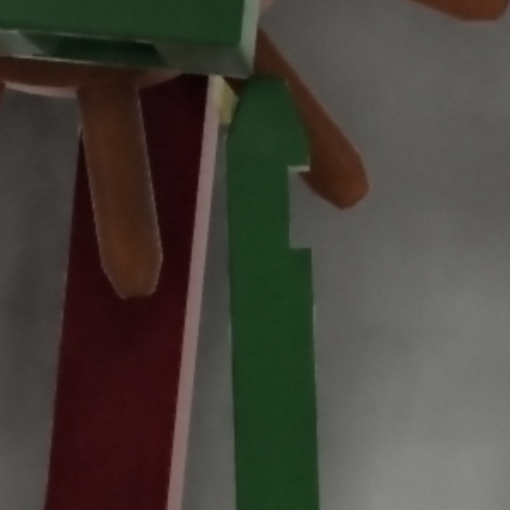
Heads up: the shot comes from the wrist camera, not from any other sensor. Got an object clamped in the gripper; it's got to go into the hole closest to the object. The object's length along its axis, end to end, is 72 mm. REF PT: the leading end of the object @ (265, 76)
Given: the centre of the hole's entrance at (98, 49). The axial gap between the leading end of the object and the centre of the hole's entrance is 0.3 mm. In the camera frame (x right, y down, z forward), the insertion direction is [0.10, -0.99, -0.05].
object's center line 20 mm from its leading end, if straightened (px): (234, 405)
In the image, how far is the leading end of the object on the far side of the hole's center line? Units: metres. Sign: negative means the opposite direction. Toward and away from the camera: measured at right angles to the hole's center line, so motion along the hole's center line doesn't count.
+0.0008
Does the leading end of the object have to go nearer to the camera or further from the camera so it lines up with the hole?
nearer
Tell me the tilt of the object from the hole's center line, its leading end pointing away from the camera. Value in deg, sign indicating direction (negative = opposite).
+1.2
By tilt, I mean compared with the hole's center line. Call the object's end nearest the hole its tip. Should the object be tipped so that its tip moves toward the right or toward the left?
Its tip should move toward the right.
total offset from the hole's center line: 0.0099 m
